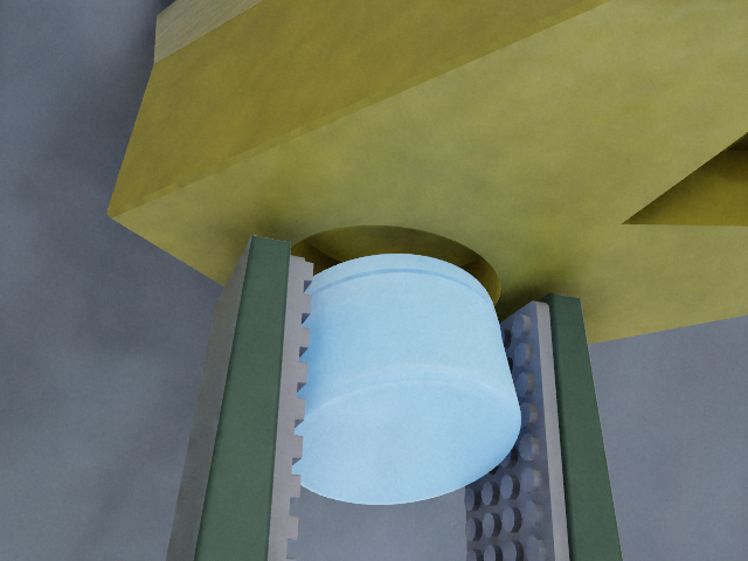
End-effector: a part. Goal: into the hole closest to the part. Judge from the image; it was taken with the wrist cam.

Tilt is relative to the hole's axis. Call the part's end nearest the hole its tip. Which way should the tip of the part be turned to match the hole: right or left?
Right
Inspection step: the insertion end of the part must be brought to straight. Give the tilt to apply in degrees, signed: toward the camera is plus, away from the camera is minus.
15°
